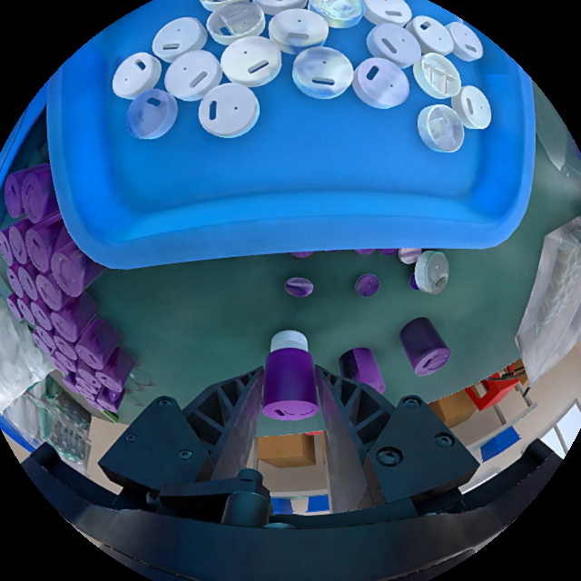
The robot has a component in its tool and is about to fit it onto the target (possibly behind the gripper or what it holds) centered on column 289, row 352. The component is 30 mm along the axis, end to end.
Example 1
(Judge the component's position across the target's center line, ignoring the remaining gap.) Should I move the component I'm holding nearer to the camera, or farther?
I should move it farther.
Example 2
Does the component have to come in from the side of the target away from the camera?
No
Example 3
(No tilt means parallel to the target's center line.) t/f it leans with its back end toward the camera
false
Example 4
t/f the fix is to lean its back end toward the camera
true
